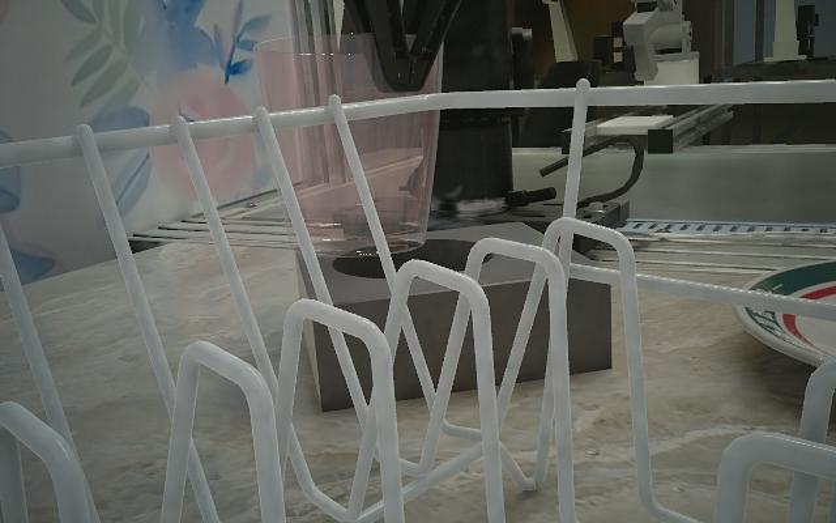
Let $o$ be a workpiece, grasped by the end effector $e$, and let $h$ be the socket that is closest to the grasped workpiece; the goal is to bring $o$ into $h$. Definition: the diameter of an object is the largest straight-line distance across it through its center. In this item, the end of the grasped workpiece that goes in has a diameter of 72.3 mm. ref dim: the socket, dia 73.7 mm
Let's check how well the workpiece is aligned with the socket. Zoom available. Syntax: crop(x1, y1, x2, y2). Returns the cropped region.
crop(110, 0, 550, 440)
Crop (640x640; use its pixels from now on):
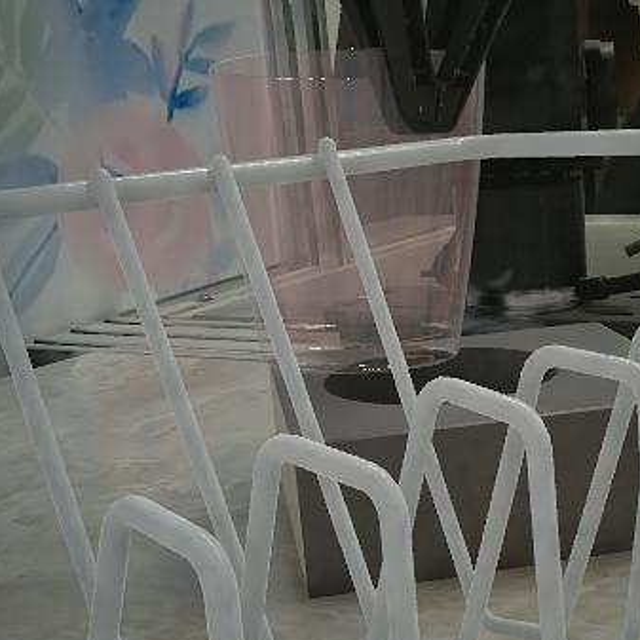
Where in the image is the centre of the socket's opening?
(441, 373)
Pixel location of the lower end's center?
(362, 359)
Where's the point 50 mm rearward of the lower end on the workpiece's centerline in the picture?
(354, 200)
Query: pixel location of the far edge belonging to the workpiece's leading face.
(363, 347)
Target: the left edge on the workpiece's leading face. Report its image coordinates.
(265, 364)
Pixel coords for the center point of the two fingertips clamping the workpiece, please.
(423, 127)
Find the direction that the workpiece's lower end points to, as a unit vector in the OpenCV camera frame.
[0.04, 0.99, 0.16]
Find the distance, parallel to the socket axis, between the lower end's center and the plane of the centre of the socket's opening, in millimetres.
4.5 mm
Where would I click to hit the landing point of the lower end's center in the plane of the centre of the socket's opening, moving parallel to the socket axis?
(363, 373)
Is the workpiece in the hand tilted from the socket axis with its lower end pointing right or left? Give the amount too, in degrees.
Left, 2 deg
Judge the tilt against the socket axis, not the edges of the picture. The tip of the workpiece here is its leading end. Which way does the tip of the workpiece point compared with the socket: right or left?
Left
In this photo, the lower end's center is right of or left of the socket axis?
Left
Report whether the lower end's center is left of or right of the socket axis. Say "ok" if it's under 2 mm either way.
Left
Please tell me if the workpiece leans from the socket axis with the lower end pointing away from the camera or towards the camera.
Towards
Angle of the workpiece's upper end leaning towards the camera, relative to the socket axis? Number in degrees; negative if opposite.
-5
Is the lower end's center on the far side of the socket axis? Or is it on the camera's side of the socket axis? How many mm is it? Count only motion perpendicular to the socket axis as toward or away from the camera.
Hard to tell from this view: somewhere between 7.0 mm to the far side and 18.0 mm to the far side. I'd look again from closer, or from another side.
